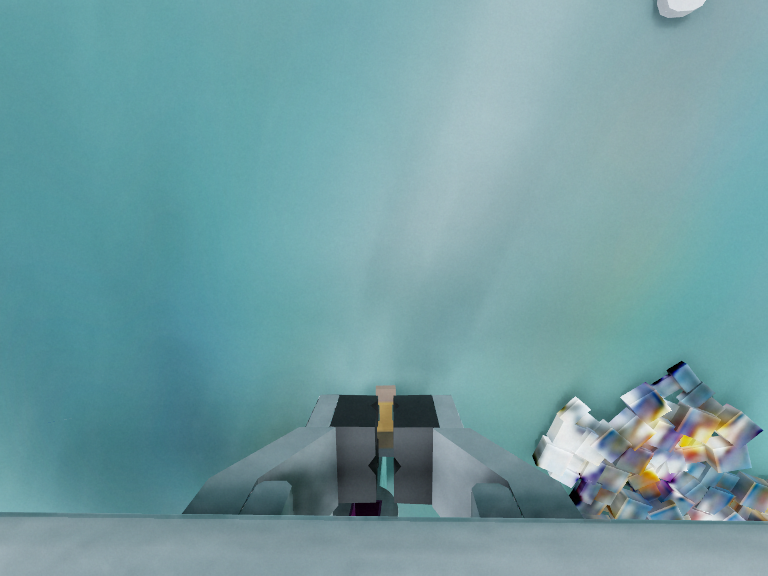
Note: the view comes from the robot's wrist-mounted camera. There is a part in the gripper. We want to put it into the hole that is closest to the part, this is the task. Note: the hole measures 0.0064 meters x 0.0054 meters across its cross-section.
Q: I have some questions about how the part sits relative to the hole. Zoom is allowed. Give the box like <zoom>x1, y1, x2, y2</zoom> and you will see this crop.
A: <zoom>300, 360, 490, 550</zoom>
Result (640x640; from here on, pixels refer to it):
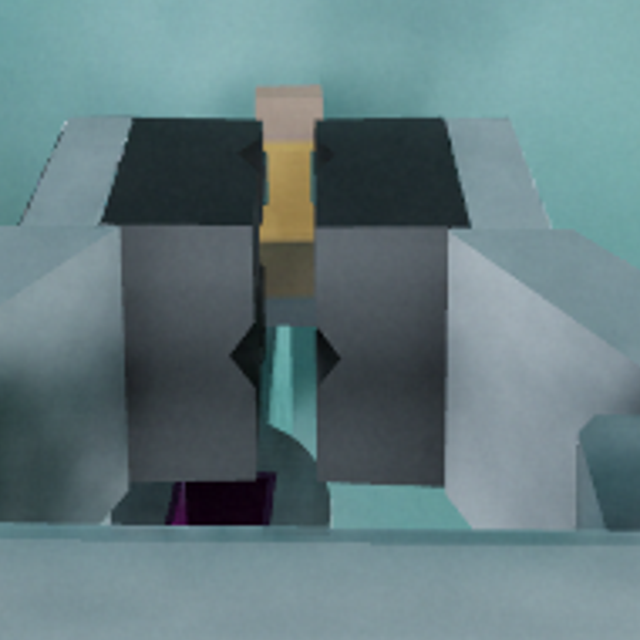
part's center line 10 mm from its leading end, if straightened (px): (289, 193)
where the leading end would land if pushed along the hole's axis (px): (293, 430)
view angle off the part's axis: 54°

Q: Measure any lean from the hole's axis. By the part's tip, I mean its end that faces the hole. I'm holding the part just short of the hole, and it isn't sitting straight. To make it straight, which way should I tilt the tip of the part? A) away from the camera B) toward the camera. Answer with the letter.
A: A

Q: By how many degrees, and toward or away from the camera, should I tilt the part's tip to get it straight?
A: 5 degrees, away from the camera.

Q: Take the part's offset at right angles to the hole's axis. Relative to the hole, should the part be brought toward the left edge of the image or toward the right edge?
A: It should be brought toward the left edge.

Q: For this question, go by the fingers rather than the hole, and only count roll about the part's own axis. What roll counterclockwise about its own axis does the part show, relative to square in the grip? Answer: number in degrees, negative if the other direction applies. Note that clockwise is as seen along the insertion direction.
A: 2

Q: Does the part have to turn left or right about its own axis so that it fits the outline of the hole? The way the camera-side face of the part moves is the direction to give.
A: left
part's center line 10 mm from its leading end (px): (289, 186)
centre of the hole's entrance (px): (220, 506)
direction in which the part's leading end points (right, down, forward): [0.01, 0.99, 0.17]

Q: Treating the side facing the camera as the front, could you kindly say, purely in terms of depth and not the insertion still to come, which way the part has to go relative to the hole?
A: Toward the front

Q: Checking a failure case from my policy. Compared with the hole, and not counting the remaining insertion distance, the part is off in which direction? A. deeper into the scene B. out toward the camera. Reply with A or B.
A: A
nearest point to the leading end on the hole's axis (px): (216, 376)
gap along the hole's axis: 11.5 mm
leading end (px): (291, 307)
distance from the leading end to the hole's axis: 8.5 mm
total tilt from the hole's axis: 5°
